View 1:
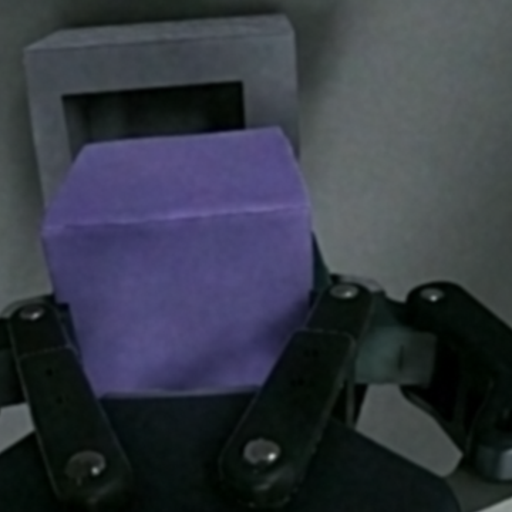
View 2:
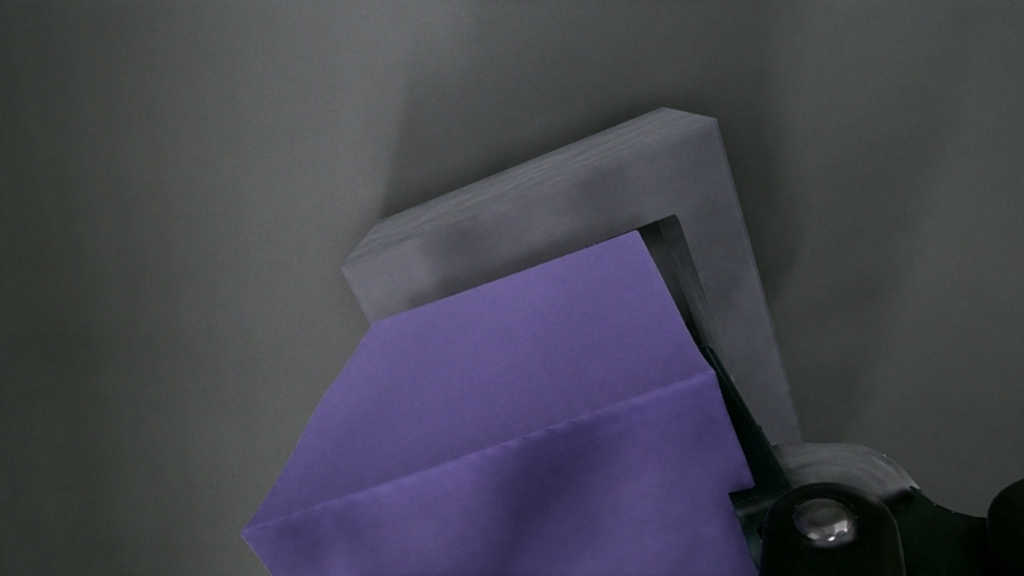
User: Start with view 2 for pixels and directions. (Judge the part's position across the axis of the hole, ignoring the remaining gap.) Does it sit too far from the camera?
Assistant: No.
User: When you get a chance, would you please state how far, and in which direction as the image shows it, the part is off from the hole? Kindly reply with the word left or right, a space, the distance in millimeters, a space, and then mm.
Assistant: left 13 mm
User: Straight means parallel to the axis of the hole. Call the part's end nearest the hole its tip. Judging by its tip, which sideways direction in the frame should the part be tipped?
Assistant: Left
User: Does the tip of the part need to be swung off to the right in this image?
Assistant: No.
